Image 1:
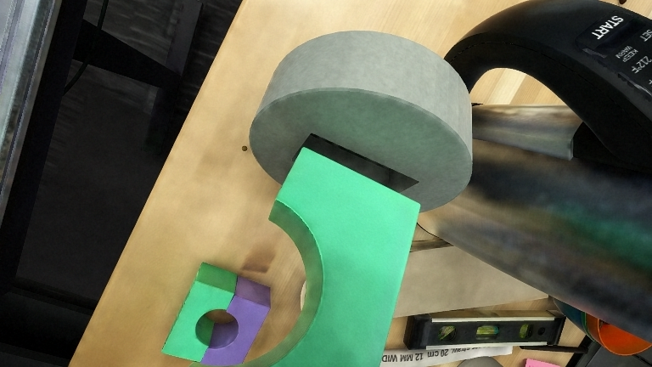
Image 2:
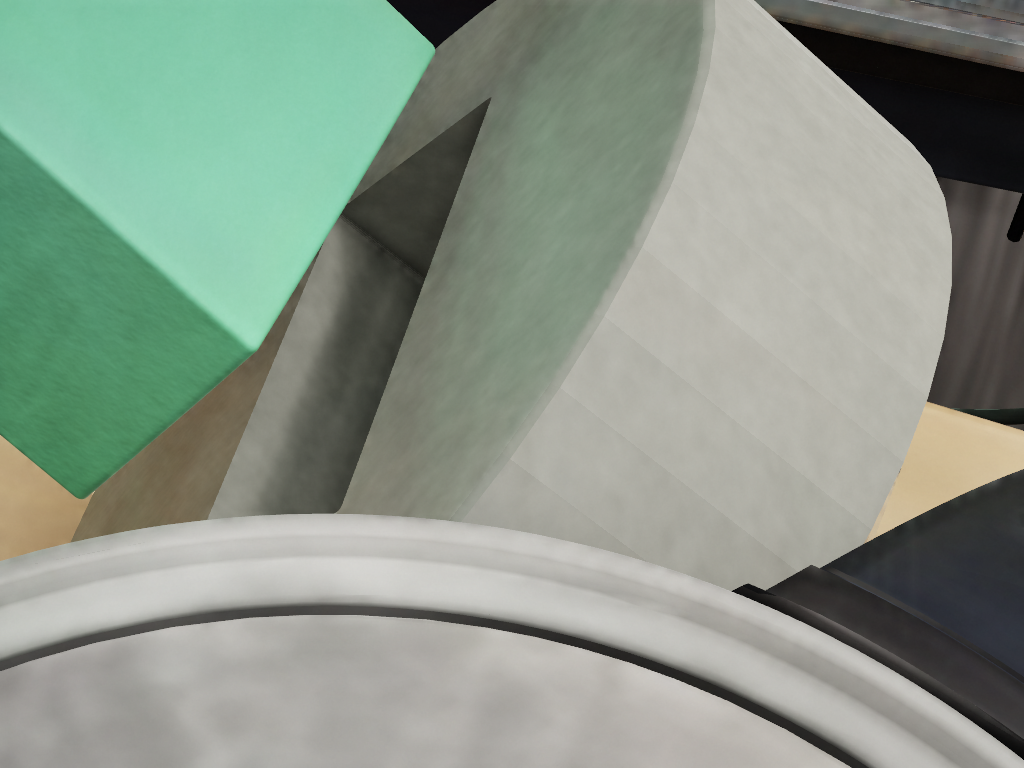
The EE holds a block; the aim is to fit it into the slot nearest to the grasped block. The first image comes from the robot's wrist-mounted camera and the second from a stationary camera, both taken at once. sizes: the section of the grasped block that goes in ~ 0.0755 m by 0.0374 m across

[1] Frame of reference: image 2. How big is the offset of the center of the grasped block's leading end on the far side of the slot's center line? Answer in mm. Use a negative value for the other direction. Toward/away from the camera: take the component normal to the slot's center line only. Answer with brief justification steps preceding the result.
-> Image 2: leading end at (273, 263), slot at (337, 342)
Image 1: leading end at (352, 187), slot at (353, 170)
Let g be the gap along the axis, d the offset away from image 2's camera, and s the offset downward in image 2
s ≈ -3.3 mm
In image 2 it looks 12.8 mm out along the axis: 0.95 g + 0.3 d = 12.8
In image 1 it looks 1.3 mm across the axis (right is positive): -0.9 d + 0.43 s = 1.3
Solving: g = 14.4 mm, d = -3.0 mm
Answer: -3.0
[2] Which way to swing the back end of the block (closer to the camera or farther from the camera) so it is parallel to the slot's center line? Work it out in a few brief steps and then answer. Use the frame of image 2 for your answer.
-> If it were straight, the block would be seen about 75° from end-on
It's seen about 82° from end-on
Its back end leans 82 - 75 = 7° farther from the camera, so its leading end points closer to the camera
Answer: Closer
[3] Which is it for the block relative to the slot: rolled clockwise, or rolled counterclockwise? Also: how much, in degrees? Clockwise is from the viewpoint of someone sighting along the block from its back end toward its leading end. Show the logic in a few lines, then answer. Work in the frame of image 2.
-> Across its leading end, its midline runs from (193, 336) to (360, 185)
Matched to the slot, that would run from (201, 324) to (353, 196)
So it's rolled about 8° counterclockwise
Answer: Counterclockwise, 8 degrees
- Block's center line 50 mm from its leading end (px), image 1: (322, 262)
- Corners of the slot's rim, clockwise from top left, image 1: (310, 132), (419, 181), (386, 200), (290, 160)
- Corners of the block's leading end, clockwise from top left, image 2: (286, 195), (443, 49), (257, 353), (80, 507)
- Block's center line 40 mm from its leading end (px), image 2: (37, 52)
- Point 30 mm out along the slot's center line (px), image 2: (159, 209)
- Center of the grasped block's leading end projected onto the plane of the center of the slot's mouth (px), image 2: (358, 326)
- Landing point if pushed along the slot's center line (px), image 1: (356, 167)
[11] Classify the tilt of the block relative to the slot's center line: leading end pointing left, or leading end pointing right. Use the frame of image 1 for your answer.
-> Right
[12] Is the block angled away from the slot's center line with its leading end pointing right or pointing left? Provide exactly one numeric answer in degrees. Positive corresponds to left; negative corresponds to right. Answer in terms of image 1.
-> -9
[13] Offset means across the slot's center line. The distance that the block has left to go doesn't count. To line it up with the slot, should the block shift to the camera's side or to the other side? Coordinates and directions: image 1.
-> the other side
